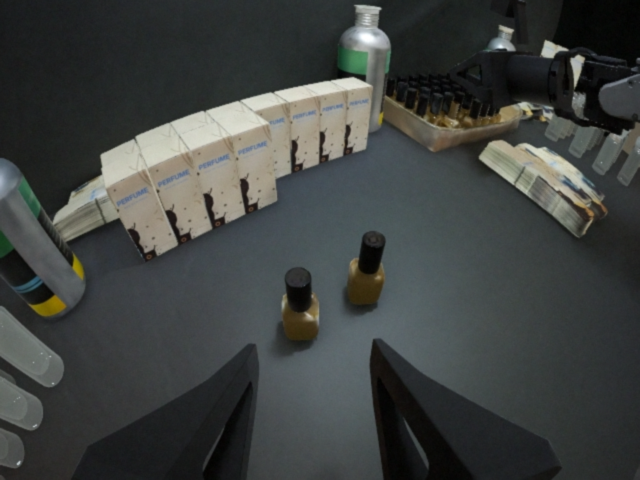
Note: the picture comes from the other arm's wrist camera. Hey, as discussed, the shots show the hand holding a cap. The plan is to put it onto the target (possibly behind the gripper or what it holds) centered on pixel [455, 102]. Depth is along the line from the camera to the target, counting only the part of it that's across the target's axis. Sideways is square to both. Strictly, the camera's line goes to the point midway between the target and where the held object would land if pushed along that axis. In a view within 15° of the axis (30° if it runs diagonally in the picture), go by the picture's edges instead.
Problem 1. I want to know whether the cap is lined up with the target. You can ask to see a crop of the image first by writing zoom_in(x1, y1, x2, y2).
zoom_in(410, 40, 510, 140)
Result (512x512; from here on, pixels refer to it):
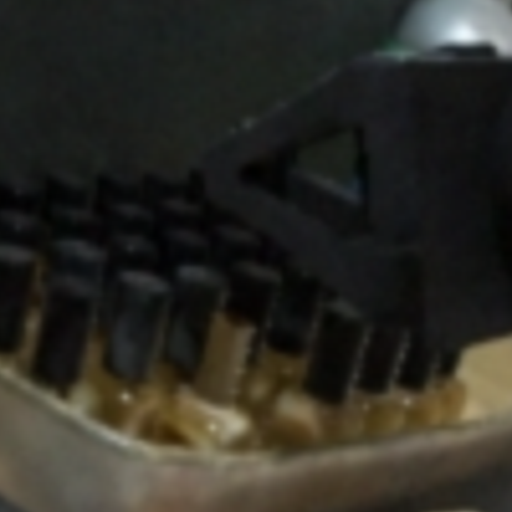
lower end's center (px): (255, 226)
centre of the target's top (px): (233, 320)
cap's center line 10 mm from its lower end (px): (259, 192)
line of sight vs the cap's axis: 75 degrees
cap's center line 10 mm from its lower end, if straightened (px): (263, 193)
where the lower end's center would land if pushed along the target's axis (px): (233, 320)
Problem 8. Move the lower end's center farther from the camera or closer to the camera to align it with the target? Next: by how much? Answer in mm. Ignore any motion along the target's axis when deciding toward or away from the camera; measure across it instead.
Unclear from this view: somewhere between 16 mm closer and 4 mm farther. A closer look or another angle would help.
